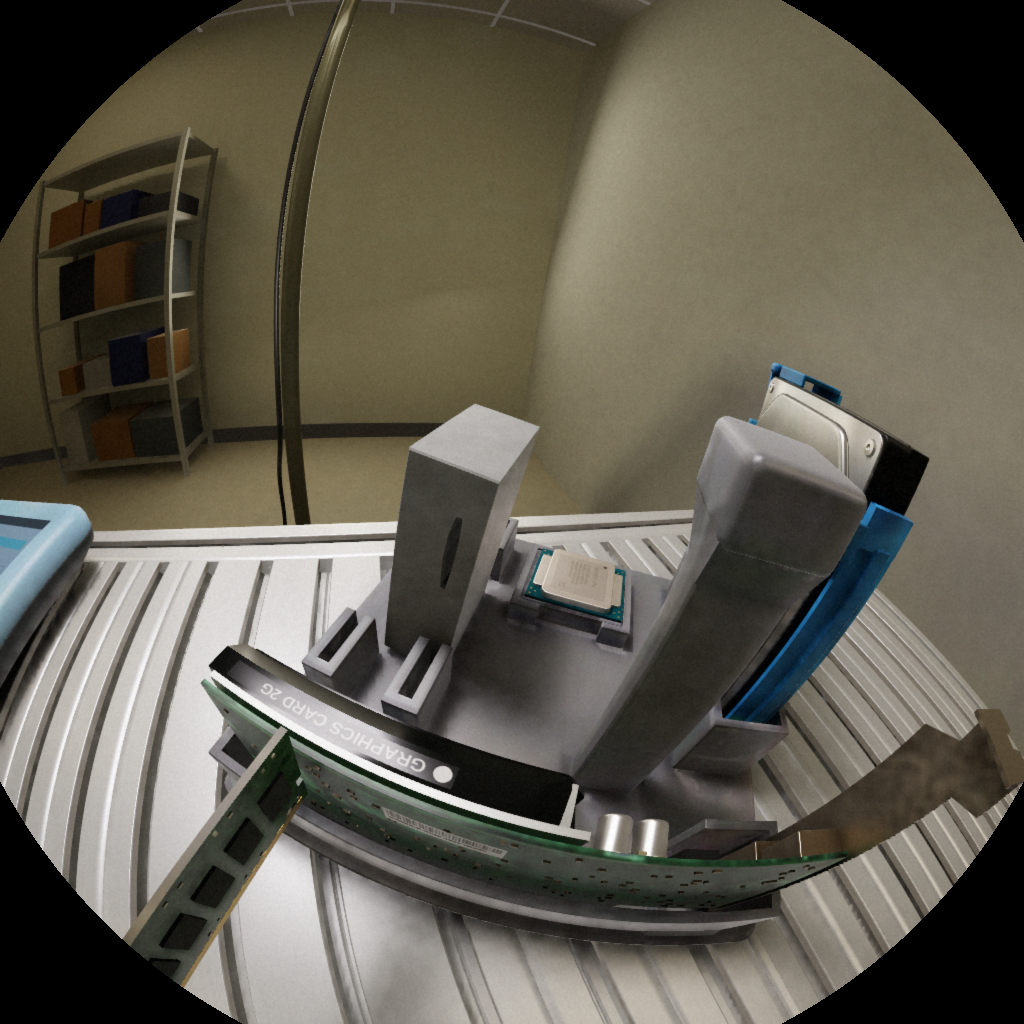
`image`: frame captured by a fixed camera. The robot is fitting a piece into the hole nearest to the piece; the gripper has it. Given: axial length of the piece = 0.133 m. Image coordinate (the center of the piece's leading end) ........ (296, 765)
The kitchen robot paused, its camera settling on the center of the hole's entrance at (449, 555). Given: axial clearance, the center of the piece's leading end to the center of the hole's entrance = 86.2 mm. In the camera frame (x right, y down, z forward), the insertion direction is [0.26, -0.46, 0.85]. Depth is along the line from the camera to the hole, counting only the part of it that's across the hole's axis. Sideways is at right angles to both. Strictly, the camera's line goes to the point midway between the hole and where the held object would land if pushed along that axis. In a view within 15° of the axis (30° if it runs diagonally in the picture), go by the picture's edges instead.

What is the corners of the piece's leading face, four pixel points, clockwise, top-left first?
(280, 725), (287, 730), (308, 793), (302, 790)
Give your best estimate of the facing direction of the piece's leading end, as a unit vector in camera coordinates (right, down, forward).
[0.23, -0.39, 0.89]
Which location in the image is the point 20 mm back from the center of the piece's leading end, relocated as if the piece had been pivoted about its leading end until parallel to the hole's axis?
(244, 844)
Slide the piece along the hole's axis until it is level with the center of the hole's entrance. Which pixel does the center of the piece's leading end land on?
(454, 538)
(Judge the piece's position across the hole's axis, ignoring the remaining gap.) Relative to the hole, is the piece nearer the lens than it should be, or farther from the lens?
Nearer
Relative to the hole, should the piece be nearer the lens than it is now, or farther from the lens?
Farther
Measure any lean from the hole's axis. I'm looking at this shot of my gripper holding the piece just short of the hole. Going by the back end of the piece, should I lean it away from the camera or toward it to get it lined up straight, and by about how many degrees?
Away from the camera, 4.8°
